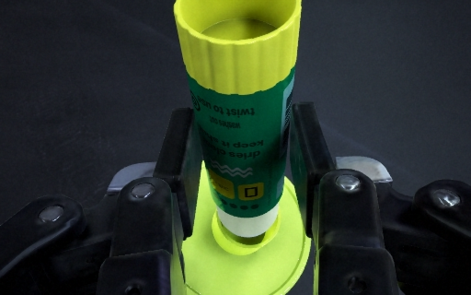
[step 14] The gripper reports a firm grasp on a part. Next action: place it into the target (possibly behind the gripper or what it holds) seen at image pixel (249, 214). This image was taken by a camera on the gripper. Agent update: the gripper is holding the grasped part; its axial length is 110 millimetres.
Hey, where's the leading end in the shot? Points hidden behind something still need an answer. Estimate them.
[248, 212]
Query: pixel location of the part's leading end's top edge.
[247, 188]
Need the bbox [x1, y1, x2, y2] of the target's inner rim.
[219, 186, 278, 245]
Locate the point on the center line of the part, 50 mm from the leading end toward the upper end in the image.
[244, 148]
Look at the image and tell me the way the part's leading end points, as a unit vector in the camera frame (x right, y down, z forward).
[0.05, 0.58, 0.81]
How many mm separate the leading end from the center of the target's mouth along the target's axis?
6.3 mm
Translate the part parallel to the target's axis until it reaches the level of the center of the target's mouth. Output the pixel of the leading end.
[245, 215]
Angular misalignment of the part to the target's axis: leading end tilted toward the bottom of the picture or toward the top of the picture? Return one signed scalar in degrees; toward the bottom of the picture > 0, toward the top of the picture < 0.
14
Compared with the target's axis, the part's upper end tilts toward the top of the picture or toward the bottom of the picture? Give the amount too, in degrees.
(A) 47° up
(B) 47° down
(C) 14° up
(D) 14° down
C
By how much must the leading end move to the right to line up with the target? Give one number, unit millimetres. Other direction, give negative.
1.5
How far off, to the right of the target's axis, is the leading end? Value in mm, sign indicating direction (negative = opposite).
-1.5
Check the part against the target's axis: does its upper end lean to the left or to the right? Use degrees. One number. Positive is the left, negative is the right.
10
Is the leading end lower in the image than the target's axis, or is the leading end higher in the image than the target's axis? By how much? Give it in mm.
lower, 0.1 mm
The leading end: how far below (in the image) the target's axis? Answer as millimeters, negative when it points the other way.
0.1
